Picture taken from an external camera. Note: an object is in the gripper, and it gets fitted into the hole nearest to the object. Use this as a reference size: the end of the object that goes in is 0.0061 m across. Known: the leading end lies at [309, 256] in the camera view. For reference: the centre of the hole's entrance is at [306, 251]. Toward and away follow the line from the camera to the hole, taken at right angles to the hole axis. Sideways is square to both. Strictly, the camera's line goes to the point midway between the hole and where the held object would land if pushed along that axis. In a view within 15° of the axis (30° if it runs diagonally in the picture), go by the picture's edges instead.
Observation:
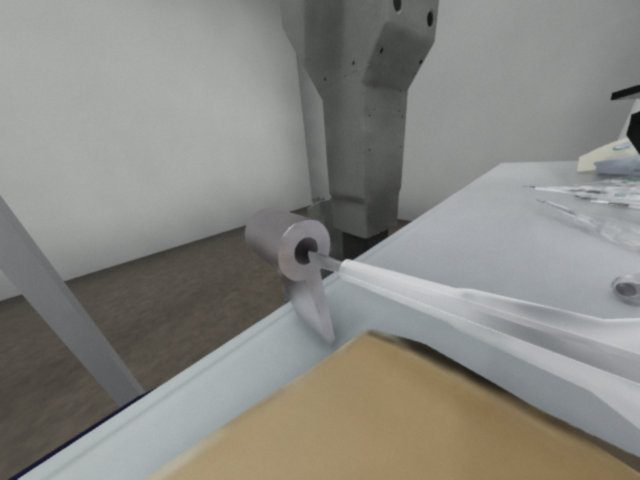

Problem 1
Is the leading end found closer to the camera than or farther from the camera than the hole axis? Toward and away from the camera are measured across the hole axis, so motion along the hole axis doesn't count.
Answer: Closer

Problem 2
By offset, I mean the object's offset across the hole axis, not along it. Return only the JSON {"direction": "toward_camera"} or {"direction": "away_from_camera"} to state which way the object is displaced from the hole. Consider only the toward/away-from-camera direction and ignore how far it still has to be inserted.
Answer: {"direction": "toward_camera"}

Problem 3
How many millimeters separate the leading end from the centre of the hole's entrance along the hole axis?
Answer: 13.0 mm

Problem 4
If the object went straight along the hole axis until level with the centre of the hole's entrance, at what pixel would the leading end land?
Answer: [290, 246]

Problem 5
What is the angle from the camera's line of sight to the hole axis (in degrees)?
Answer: 41 degrees

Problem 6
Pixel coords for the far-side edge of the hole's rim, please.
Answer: [315, 255]

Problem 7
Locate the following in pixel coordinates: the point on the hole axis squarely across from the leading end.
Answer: [326, 261]

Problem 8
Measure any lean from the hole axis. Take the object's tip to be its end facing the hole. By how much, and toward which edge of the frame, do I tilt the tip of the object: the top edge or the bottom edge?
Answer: 6° toward the top edge

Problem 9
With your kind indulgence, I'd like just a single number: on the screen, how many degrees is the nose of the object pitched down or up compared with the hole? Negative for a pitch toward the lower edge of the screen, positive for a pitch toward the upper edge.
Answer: -6°

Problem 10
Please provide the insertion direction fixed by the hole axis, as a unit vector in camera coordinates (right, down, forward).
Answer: [-0.63, -0.26, 0.73]

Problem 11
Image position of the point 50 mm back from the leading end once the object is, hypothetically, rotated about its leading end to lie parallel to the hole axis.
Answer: [497, 357]

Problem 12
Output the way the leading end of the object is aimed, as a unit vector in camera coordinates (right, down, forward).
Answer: [-0.65, -0.14, 0.75]

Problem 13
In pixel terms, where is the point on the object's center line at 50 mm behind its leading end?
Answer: [507, 323]
